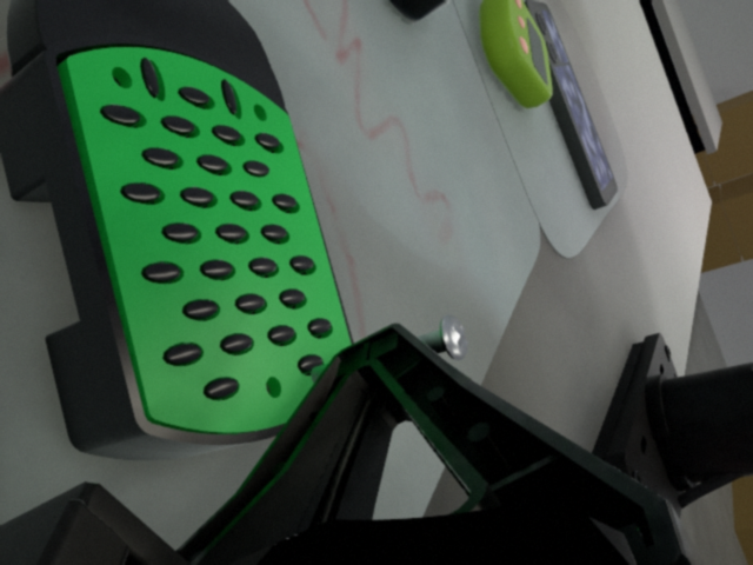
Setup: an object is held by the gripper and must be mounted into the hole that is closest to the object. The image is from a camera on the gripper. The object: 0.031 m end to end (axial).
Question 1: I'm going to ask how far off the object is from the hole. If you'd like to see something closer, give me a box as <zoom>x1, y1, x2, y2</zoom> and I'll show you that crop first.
<zoom>210, 260, 450, 500</zoom>
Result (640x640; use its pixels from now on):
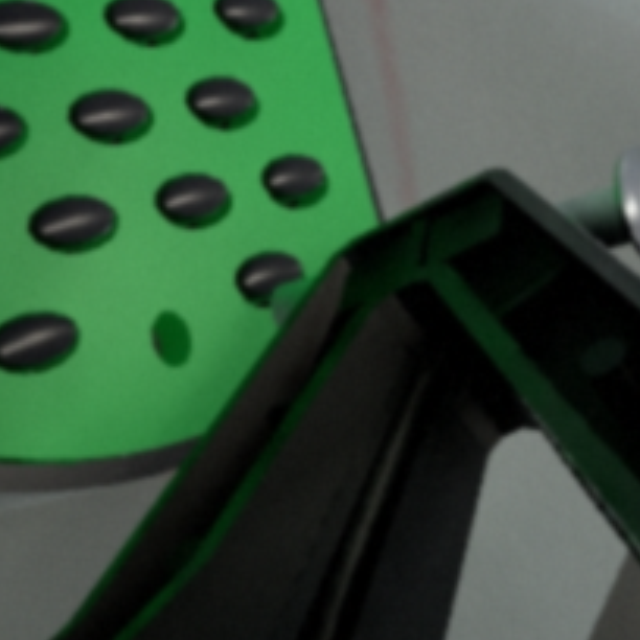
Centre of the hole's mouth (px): x=171, y=339
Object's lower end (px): x=287, y=311
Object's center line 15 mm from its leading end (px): x=461, y=260
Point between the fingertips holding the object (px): x=461, y=258
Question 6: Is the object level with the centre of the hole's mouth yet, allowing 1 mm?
No
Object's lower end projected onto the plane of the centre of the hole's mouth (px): x=159, y=347
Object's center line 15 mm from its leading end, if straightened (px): x=458, y=262
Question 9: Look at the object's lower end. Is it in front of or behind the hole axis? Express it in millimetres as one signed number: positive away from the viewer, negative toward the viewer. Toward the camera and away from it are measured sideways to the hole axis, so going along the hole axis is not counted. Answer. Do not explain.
-1.6
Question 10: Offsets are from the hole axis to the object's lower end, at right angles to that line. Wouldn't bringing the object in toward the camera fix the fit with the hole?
No
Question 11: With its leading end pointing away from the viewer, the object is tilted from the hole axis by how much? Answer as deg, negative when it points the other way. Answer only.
-2
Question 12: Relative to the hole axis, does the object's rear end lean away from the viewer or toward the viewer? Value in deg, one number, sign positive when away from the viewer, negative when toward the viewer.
2
